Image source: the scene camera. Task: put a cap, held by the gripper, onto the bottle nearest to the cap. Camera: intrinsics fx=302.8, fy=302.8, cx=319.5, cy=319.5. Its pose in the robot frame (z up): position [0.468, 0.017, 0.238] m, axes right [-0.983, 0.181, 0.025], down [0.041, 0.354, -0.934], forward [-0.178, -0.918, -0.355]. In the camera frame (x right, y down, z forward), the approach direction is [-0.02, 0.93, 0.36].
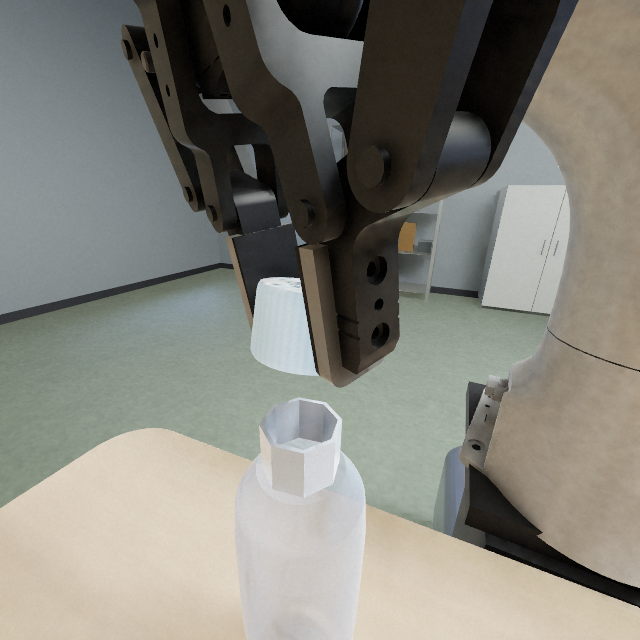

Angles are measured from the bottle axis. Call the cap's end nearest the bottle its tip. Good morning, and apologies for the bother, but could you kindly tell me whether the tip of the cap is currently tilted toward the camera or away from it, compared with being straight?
Toward

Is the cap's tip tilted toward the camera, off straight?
Yes.

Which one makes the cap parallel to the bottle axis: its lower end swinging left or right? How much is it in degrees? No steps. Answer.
Right, 6 deg

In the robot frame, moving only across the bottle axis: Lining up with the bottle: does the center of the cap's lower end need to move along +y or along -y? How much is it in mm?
+y, 2.6 mm

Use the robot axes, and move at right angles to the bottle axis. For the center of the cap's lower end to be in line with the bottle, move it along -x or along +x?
+x

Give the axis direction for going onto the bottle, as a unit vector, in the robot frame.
[0.00, 0.00, -1.00]

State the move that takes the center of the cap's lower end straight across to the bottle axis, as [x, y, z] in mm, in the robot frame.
[1.0, 2.6, 0.0]

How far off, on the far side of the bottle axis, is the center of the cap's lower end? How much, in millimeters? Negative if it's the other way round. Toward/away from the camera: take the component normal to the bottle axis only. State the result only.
2.7
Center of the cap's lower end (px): [303, 353]
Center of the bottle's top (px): [301, 421]
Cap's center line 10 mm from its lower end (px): [307, 323]
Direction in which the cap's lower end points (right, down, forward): [-0.12, 0.96, 0.25]
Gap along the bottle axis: 25.1 mm
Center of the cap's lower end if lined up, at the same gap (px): [301, 357]
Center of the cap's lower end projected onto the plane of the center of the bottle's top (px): [303, 416]
